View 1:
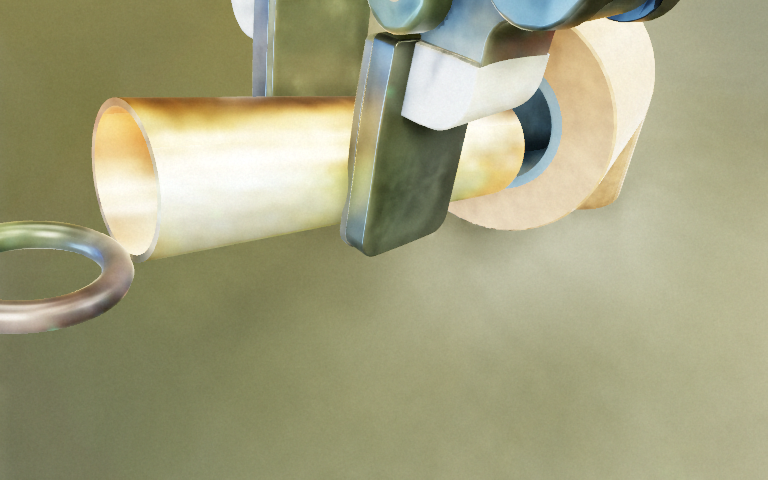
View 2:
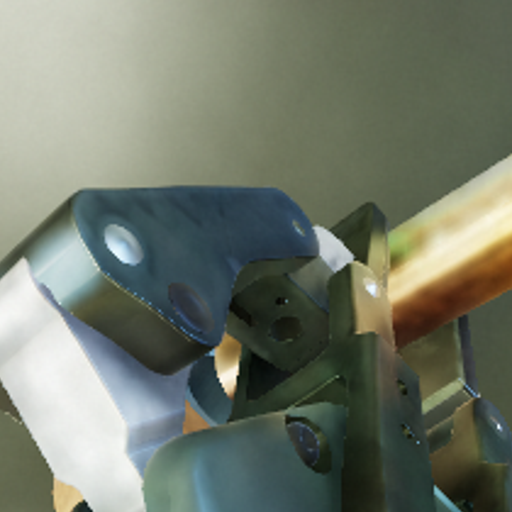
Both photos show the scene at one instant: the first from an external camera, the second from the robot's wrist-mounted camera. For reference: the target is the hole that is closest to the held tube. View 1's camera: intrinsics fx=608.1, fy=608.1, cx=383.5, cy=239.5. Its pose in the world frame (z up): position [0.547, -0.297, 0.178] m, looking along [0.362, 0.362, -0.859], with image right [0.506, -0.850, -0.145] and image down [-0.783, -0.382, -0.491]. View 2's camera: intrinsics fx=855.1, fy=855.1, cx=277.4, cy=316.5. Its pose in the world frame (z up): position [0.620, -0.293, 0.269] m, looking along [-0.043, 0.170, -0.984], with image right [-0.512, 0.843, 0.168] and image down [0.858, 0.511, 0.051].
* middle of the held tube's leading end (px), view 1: (481, 145)
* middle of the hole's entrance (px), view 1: (491, 123)
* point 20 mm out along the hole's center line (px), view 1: (455, 151)
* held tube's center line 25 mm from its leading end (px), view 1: (408, 153)
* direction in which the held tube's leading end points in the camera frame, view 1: [0.71, -0.17, 0.68]
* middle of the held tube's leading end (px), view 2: (249, 376)
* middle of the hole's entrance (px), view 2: (239, 397)
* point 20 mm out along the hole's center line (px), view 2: (283, 339)
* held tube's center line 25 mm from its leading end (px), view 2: (327, 330)
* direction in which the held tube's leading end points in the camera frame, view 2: [-0.73, 0.45, 0.52]
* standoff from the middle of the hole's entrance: 4 mm
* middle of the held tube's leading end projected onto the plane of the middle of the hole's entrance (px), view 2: (241, 387)
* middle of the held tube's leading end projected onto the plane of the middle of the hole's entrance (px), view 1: (488, 140)
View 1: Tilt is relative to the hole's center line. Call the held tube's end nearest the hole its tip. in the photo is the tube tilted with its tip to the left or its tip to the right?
right
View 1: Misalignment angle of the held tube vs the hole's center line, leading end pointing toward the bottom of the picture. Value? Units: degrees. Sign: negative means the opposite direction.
12
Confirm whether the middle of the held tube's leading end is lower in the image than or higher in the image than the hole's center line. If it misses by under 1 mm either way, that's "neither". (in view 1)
lower
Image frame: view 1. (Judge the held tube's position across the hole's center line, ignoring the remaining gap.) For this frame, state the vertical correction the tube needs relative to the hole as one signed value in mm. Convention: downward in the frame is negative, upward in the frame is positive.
+4 mm
